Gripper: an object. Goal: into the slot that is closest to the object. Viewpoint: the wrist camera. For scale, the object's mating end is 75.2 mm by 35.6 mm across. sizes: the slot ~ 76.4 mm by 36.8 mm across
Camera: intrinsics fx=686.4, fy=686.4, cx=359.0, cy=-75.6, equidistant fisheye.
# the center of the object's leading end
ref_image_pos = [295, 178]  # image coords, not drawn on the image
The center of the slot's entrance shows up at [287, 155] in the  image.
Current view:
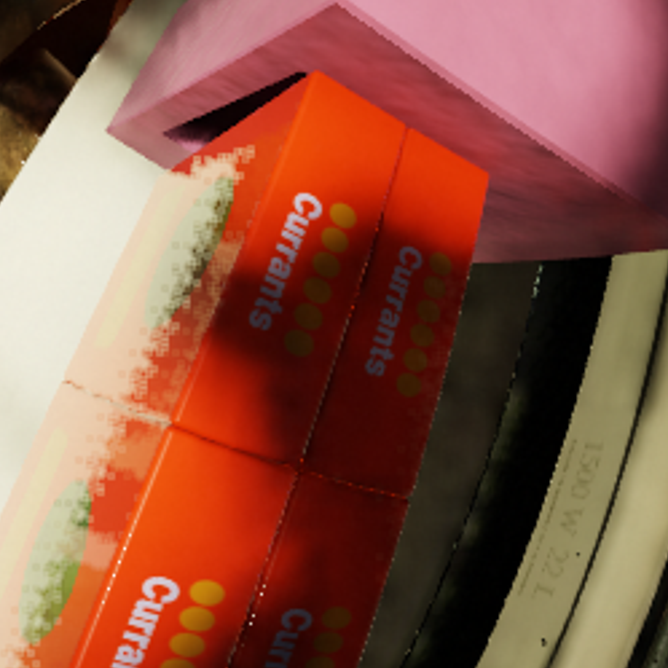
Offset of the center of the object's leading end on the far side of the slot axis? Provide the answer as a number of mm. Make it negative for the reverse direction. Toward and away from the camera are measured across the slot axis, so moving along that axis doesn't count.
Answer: -5
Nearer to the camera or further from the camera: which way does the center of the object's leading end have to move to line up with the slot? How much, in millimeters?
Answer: further, 5 mm
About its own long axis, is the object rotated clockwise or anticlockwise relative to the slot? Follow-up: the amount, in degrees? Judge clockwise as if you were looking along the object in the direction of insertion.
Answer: anticlockwise, 2°
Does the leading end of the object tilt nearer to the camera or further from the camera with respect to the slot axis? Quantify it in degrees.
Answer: further, 8°
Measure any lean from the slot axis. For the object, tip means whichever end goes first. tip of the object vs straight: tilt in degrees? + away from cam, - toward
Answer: +8°
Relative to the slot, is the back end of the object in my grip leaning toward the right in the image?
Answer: Yes
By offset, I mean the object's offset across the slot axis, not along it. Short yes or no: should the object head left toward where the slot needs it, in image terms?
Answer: Yes
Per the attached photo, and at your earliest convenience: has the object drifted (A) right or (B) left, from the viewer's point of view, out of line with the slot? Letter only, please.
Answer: A
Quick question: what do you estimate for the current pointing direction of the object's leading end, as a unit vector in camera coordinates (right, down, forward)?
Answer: [0.27, -0.65, 0.71]
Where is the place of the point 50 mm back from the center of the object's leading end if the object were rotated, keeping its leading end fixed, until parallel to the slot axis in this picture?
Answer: [189, 409]
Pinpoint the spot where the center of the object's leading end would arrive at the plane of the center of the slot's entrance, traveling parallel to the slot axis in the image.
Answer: [305, 155]
